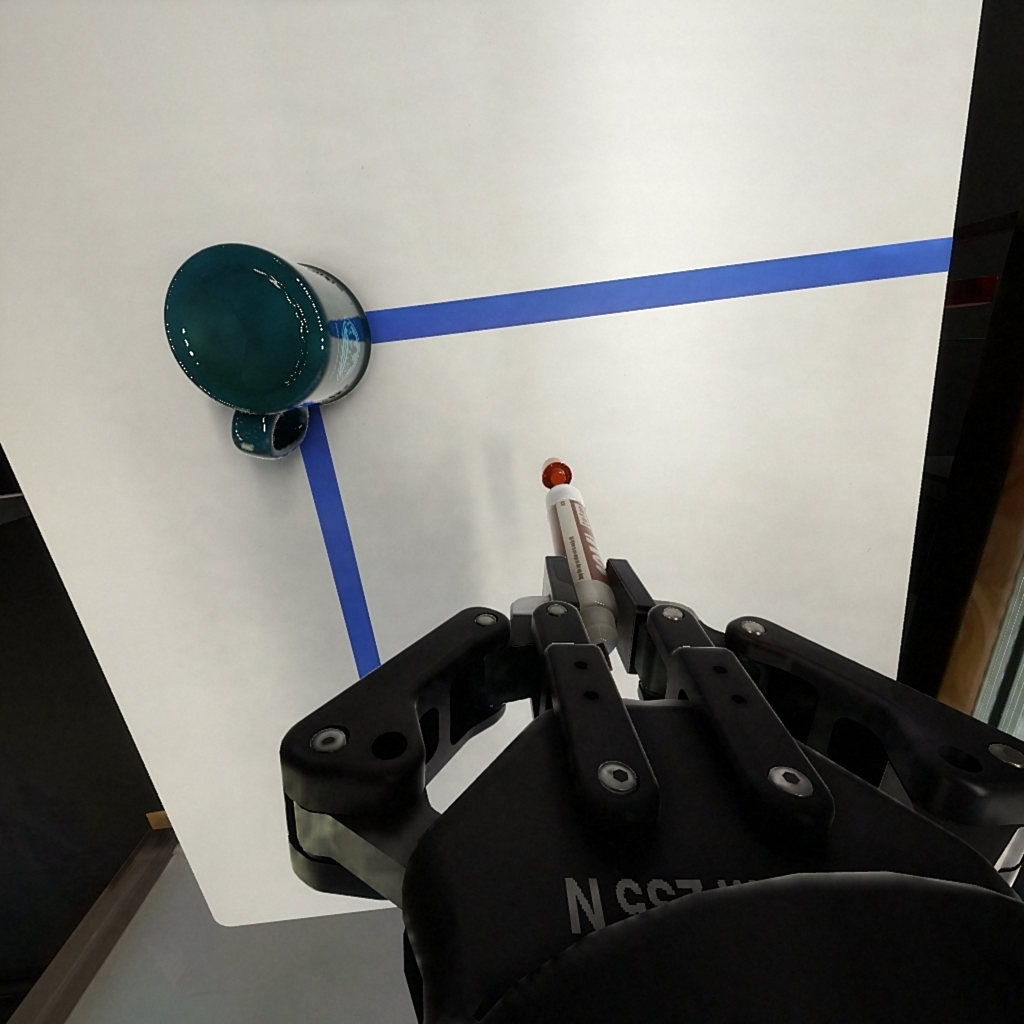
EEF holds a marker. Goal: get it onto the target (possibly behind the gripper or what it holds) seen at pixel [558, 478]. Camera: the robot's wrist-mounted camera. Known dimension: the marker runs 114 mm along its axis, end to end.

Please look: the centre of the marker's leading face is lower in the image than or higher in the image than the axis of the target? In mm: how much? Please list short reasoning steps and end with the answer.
Leading end at [563, 500], target at [558, 478]
Gap along the axis ≈ 59.5 mm
Pushed straight on, it lands at [551, 472]
Its miss has a component of 6.1 px up in the image
Scale that way ≈ 1.64 px/mm
Offset = 6.1 / 1.64 = 3.7 mm
Answer: higher, 3.7 mm
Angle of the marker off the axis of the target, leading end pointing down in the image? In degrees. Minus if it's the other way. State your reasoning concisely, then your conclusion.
Leading end at [563, 500]
50 mm back along its center line: [576, 553]
If it were straight, that would be at [579, 537]
The difference has a component of 16.5 px down in the image
At about 2.42 px/mm, that's 16.5 / 2.42 = 6.8 mm
Its back end leans asin(6.8 / 50) = 8° that way, so its leading end points up in the image
Answer: -8
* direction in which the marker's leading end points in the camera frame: [-0.01, -0.43, 0.90]
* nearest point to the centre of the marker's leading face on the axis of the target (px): [571, 508]
